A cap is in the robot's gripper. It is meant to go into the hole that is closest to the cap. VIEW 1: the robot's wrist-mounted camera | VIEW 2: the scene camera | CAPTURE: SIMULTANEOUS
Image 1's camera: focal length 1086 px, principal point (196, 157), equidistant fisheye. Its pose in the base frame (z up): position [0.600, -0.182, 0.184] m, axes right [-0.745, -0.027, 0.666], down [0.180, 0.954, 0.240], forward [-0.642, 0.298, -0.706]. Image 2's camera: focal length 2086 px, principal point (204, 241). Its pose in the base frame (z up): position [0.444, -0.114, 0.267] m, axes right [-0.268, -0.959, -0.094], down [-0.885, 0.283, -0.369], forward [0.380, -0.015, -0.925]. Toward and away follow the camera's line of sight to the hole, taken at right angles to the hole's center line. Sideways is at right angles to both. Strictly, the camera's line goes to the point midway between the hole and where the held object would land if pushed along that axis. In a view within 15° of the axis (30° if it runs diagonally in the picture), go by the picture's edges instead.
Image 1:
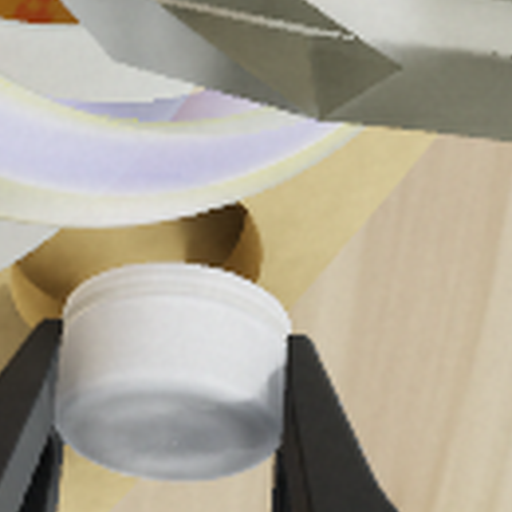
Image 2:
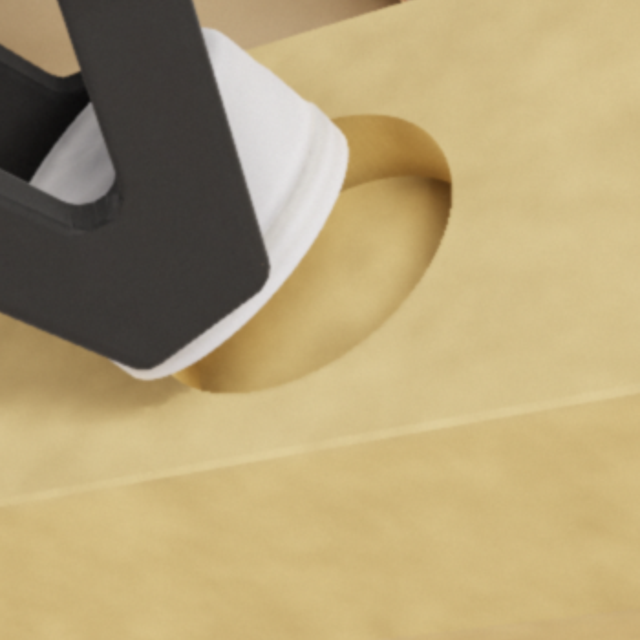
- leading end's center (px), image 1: (176, 329)
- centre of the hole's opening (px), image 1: (137, 273)
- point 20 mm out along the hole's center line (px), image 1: (162, 387)
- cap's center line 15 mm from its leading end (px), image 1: (167, 431)
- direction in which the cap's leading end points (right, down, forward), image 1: [0.06, -0.75, 0.66]
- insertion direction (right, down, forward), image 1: [-0.19, -0.61, 0.77]
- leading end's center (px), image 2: (231, 249)
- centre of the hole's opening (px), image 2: (294, 248)
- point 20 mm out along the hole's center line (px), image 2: (182, 112)
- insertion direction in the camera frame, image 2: [0.53, 0.62, 0.58]
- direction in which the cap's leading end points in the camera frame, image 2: [0.71, 0.61, 0.34]
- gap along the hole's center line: 7 mm
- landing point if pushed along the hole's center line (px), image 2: (271, 295)
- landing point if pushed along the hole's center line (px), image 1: (167, 291)
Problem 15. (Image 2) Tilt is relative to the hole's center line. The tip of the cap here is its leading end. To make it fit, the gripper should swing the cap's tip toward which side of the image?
Left
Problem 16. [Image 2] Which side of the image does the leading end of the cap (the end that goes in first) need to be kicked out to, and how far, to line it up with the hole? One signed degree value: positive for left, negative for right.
8.4°
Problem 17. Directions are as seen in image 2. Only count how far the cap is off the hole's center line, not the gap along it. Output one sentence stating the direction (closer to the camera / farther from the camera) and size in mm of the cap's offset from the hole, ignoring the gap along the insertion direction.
The cap is 3 mm closer to the camera.
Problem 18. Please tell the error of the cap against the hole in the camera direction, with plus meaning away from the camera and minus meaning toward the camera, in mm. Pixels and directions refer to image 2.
-3 mm
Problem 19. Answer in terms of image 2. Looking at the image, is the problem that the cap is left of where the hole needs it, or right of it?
It's left of it.
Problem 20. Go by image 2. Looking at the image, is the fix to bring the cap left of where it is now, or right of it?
The fix is to bring it right.
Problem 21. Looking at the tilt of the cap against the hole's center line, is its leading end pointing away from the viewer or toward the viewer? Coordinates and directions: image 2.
toward
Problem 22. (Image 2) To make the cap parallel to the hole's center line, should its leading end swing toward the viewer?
no
